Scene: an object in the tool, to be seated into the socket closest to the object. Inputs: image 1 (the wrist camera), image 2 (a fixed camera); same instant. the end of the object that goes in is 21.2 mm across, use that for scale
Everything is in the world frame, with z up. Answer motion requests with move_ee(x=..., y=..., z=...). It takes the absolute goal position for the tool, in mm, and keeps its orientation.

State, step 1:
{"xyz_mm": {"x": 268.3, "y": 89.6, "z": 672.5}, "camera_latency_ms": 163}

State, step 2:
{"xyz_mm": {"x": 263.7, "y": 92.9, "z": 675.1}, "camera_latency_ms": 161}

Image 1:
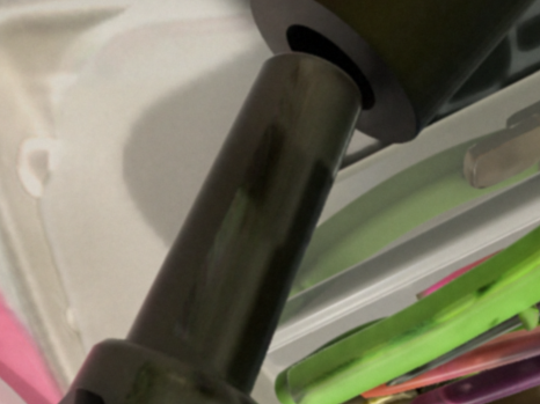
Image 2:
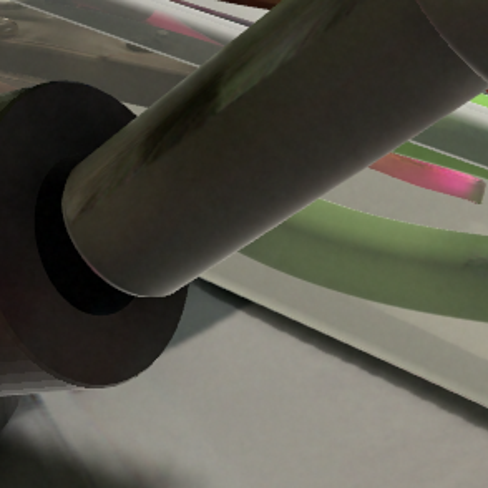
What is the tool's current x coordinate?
263.7 mm

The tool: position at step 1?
{"x": 268.3, "y": 89.6, "z": 672.5}

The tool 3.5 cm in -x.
move_ee(x=228.7, y=92.9, z=675.1)
